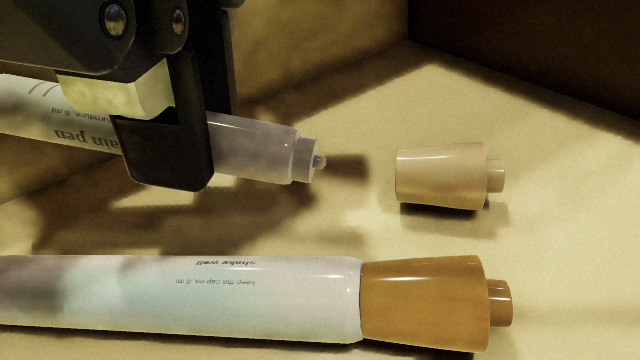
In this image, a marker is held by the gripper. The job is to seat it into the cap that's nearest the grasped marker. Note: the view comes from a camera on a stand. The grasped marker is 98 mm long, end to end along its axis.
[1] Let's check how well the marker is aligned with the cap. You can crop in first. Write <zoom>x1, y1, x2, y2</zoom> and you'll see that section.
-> <zoom>180, 40, 430, 290</zoom>
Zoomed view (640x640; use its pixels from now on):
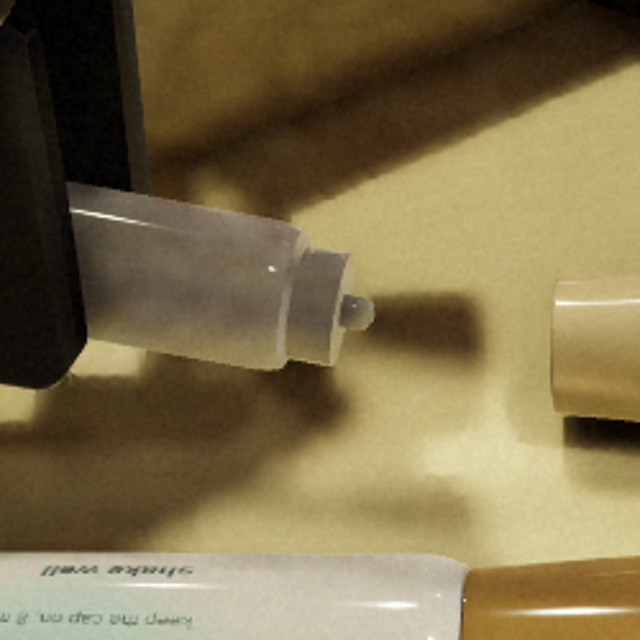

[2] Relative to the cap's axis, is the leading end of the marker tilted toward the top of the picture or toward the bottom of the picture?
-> Down

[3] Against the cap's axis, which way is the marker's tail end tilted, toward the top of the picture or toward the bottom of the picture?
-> Up

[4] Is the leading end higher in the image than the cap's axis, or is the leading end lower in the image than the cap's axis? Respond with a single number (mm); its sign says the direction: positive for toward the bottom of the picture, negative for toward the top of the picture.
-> -3.2

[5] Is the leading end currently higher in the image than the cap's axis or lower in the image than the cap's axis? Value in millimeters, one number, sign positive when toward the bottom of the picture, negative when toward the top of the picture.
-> -3.2

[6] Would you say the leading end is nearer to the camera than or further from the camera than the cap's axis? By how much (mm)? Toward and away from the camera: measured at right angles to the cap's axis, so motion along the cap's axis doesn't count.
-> Unclear from this view: somewhere between 8.0 mm nearer and 13.0 mm further. I'd look again from closer, or from another side.

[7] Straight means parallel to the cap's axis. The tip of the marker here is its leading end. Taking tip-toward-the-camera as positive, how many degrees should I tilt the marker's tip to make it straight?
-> 7.9 degrees

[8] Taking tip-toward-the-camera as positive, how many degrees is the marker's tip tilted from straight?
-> -7.9 degrees
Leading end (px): (374, 315)
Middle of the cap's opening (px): (554, 346)
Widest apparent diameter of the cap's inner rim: 121 px
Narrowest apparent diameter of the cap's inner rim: 7 px
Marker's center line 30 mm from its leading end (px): (107, 266)
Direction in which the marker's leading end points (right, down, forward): [0.98, 0.18, -0.10]
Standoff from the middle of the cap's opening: 18.8 mm
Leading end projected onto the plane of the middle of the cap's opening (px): (552, 315)
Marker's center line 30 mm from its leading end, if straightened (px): (118, 315)
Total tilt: 12.9°
